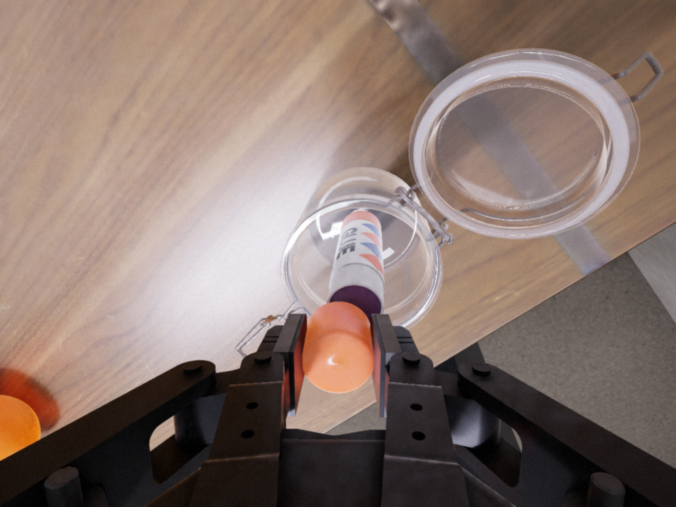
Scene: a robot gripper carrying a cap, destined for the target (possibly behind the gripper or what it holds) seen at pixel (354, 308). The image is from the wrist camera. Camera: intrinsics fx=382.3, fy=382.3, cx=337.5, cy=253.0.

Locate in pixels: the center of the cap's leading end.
[338, 330]
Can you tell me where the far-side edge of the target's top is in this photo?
[352, 332]
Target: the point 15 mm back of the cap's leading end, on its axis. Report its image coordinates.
[338, 349]
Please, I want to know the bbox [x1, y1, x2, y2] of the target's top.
[326, 283, 384, 332]
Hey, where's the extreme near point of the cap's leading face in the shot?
[341, 301]
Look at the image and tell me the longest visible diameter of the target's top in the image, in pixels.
58
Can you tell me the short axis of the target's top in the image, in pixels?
48
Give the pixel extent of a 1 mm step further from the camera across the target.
2.0
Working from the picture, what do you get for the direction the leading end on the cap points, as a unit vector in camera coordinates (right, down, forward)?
[0.01, -0.30, 0.96]
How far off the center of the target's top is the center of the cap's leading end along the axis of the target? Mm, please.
7.1 mm
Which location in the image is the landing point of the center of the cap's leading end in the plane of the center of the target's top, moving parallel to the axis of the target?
[340, 321]
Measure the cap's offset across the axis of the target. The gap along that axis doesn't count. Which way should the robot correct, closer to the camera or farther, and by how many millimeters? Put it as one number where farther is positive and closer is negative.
-7.2 mm
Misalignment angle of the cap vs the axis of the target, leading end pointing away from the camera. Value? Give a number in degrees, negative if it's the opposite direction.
+7.6
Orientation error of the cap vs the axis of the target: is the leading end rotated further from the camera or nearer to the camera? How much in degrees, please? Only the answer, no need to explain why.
7.6 degrees further
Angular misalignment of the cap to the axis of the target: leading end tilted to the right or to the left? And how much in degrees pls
3.3 degrees left
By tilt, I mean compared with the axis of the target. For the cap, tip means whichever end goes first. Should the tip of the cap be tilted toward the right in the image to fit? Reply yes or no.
yes
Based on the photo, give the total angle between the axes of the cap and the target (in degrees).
8.3
